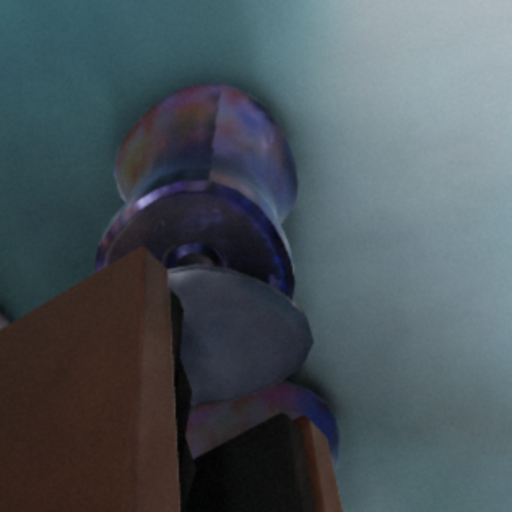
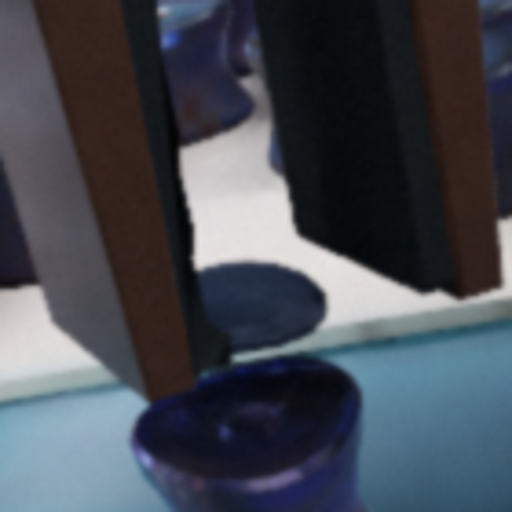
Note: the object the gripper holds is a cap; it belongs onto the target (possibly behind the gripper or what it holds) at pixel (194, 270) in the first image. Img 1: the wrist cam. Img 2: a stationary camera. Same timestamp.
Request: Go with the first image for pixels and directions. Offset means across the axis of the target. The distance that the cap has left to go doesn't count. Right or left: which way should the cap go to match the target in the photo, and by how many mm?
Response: Left, 3 mm
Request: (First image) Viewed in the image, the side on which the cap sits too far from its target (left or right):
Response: Right
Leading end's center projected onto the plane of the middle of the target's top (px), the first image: [219, 270]
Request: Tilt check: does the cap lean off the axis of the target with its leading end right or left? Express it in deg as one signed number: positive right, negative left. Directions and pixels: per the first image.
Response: -5
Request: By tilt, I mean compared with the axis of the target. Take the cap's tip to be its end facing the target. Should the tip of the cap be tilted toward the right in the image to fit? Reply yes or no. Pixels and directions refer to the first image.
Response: yes
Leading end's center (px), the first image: [213, 332]
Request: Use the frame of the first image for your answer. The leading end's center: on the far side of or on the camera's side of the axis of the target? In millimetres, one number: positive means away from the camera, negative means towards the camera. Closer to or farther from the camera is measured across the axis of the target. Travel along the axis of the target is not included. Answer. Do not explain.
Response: 0
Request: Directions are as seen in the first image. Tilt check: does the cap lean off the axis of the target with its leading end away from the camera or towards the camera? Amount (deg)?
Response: Towards, 3°
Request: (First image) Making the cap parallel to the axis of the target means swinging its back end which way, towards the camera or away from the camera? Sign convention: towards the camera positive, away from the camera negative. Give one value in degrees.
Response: 3
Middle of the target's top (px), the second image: [246, 417]
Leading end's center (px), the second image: [227, 314]
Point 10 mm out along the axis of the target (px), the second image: [224, 327]
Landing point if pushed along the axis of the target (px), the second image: [249, 401]
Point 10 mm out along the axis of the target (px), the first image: [187, 333]
